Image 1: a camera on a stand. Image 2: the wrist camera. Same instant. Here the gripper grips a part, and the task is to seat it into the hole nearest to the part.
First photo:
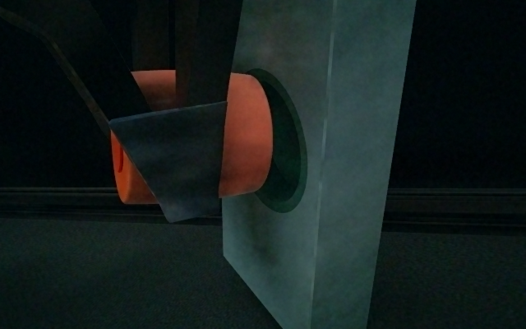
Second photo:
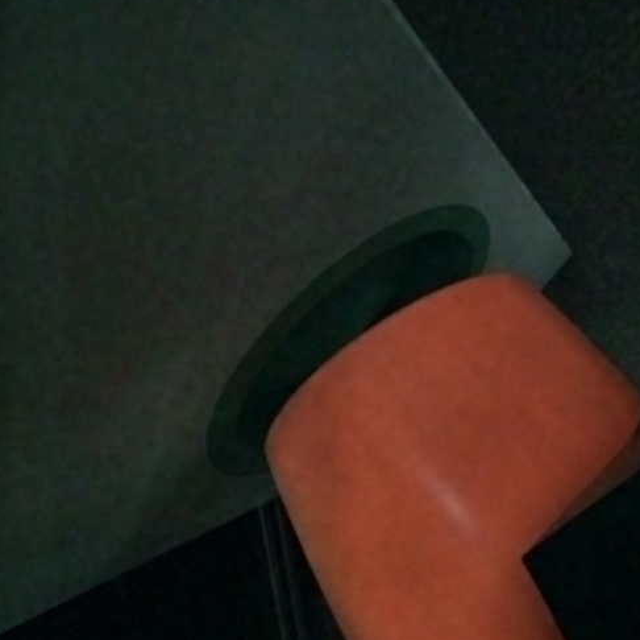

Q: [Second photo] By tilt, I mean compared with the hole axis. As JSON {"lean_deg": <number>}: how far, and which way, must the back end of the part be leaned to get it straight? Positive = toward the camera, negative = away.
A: {"lean_deg": -3}
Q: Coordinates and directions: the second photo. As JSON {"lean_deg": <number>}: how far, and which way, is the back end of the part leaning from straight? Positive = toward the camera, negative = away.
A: {"lean_deg": 3}
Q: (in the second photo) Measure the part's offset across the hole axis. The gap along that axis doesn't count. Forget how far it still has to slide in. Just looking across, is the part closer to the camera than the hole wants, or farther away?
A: closer
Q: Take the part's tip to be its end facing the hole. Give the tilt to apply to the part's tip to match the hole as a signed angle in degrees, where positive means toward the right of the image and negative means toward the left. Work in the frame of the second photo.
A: -10°
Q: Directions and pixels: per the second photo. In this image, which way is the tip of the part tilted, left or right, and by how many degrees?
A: Right, 10 degrees
